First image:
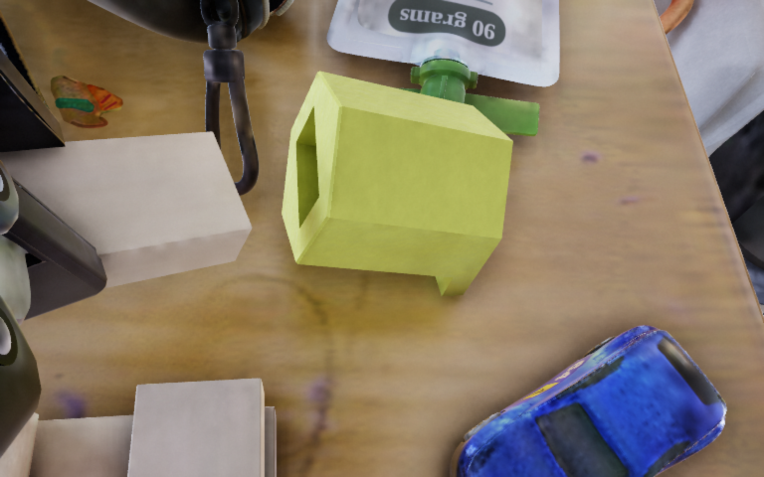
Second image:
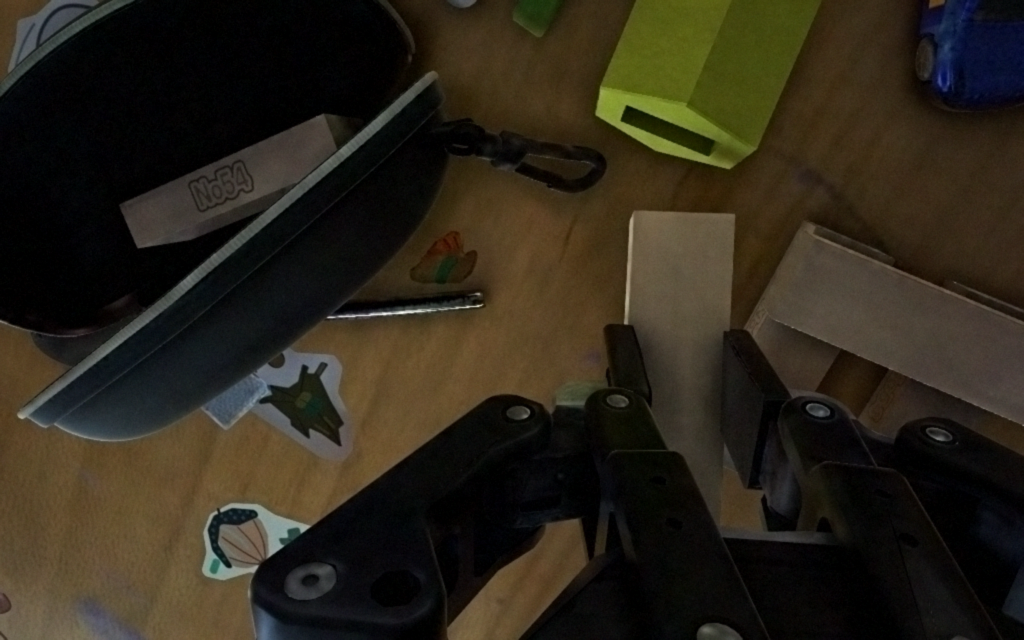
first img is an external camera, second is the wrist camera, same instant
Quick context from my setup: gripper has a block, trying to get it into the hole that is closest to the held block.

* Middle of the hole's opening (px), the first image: [306, 167]
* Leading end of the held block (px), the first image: [224, 196]
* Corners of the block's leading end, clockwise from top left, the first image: [213, 130], [253, 227], [235, 261], [199, 170]
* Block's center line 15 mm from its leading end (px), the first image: [152, 207]
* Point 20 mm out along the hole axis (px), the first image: [219, 153]
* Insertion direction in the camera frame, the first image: [0.91, 0.10, 0.40]
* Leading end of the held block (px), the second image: [680, 217]
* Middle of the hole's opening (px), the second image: [668, 131]
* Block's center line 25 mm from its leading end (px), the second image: [674, 315]
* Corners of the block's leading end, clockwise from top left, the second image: [633, 209], [735, 213], [723, 223], [629, 220]
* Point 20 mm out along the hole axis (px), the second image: [637, 205]
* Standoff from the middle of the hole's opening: 18.6 mm
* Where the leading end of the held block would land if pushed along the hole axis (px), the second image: [709, 148]
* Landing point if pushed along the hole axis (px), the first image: [308, 207]

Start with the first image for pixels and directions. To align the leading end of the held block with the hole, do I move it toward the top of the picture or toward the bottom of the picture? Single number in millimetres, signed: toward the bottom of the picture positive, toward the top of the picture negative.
-9.1

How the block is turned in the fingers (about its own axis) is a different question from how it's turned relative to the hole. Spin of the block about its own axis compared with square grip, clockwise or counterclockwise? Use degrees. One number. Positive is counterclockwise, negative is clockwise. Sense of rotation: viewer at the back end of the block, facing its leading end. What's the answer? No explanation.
4

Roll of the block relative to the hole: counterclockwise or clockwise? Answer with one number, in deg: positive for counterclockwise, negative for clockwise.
3

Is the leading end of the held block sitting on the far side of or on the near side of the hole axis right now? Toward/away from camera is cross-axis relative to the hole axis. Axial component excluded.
Near side

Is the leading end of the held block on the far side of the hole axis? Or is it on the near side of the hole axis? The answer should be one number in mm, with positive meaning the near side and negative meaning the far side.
6.2

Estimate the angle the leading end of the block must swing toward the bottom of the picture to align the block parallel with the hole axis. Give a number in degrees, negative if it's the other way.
14

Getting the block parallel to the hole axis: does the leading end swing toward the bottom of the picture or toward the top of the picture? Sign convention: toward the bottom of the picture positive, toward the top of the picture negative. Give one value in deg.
14

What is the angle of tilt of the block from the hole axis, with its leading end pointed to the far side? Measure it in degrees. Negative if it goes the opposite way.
14

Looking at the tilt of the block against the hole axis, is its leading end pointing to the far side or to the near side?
Far side

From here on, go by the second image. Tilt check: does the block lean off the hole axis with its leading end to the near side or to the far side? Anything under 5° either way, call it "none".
none

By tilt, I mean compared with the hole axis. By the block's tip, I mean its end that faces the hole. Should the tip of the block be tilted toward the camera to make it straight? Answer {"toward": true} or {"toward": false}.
{"toward": true}
